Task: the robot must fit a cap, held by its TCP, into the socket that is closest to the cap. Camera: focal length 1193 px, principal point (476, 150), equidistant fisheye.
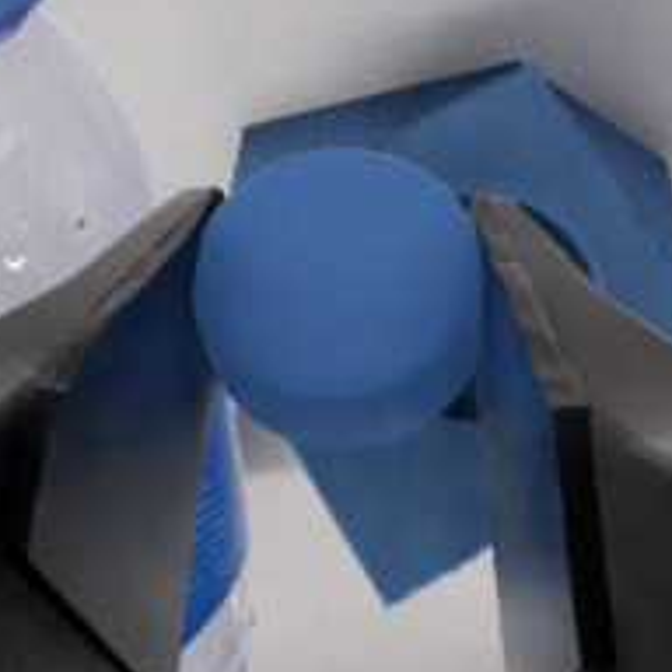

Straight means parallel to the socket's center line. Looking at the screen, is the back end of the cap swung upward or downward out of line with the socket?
upward
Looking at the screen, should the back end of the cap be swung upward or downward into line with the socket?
downward
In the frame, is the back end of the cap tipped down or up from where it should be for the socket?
up
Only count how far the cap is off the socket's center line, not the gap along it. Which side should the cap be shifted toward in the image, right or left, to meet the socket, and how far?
Right, 15.9 mm
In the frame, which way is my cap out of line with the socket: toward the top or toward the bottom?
bottom
